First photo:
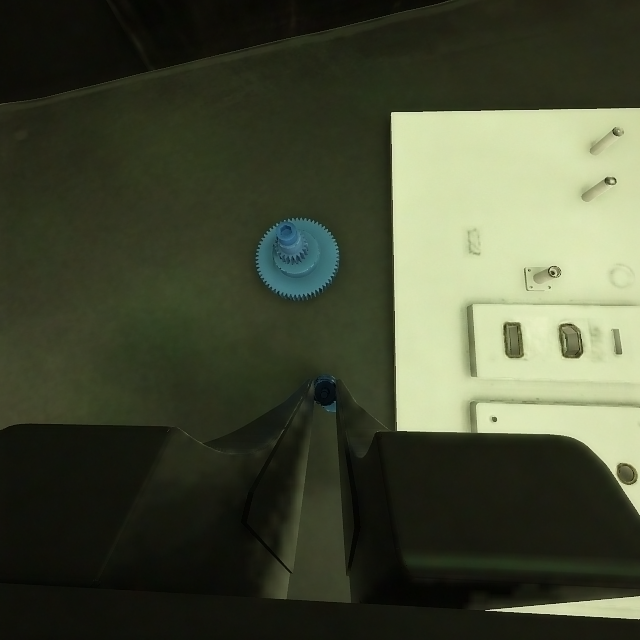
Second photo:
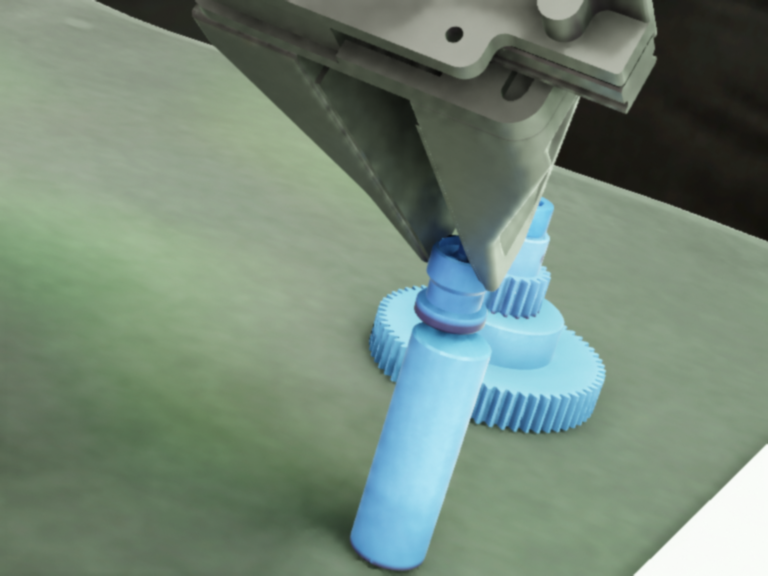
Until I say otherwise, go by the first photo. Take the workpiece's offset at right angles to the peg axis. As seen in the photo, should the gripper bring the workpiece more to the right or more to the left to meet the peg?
It should bring it more to the right.

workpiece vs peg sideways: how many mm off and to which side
4 mm, left

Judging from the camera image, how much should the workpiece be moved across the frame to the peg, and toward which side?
4 mm toward the right

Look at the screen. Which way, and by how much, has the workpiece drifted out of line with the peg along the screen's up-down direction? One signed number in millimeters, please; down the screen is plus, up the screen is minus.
-5 mm

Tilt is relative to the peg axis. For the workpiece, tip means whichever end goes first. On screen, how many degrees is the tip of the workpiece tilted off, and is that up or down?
4°, up
